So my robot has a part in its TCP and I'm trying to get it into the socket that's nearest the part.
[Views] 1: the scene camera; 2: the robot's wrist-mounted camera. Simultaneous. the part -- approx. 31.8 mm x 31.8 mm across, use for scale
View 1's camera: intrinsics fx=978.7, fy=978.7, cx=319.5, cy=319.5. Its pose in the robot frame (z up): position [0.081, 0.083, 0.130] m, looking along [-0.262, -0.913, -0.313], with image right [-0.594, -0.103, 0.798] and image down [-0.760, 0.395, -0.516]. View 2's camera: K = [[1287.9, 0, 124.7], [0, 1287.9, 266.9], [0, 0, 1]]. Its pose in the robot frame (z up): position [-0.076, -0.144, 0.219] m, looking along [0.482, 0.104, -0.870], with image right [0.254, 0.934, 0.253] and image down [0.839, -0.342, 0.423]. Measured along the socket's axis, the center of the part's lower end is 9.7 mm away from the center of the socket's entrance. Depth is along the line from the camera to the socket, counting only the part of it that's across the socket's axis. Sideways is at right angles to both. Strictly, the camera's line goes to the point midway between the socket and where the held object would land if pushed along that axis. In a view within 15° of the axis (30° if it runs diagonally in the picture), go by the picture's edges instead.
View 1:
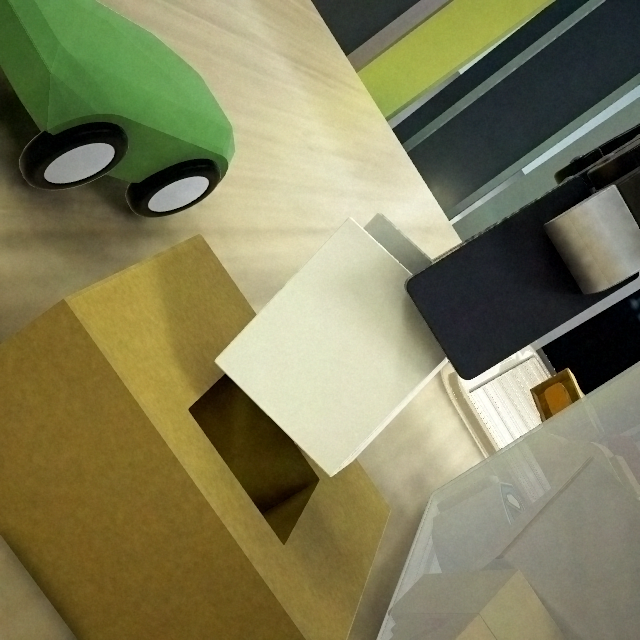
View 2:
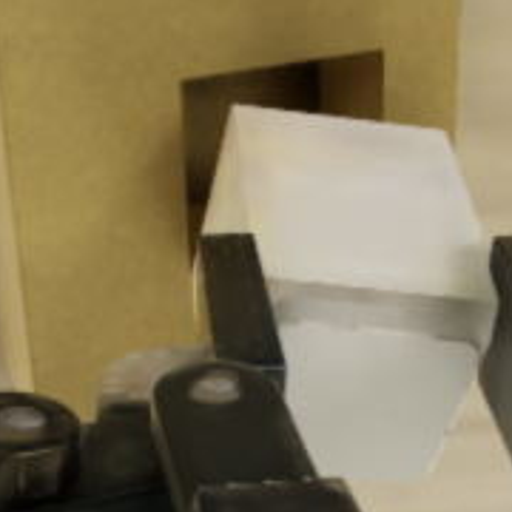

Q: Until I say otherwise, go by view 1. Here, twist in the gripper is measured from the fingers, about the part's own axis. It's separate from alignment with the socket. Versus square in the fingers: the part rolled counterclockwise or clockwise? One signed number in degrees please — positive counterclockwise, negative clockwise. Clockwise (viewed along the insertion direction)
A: -10
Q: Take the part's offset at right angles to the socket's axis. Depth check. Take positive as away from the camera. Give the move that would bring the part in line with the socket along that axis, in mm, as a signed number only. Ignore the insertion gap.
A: +1.2
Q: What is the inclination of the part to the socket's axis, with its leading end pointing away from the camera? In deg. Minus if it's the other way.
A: -13
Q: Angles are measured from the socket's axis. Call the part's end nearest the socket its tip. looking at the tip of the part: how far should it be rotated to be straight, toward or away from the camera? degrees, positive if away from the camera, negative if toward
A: +13°
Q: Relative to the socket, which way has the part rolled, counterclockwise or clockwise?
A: Clockwise
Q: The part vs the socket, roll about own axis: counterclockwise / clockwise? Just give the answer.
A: Clockwise
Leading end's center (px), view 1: [286, 415]
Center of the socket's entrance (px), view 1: [259, 447]
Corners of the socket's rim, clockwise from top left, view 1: [187, 409], [237, 361], [319, 479], [284, 545]
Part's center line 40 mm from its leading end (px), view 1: [420, 273]
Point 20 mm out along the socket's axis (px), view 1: [335, 400]
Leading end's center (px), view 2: [313, 203]
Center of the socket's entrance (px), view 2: [285, 164]
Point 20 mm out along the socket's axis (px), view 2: [335, 213]
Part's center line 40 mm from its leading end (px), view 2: [350, 391]
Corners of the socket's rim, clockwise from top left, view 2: [180, 80], [384, 48], [380, 240], [190, 275]
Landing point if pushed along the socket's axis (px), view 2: [290, 180]
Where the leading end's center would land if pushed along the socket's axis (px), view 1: [250, 437]
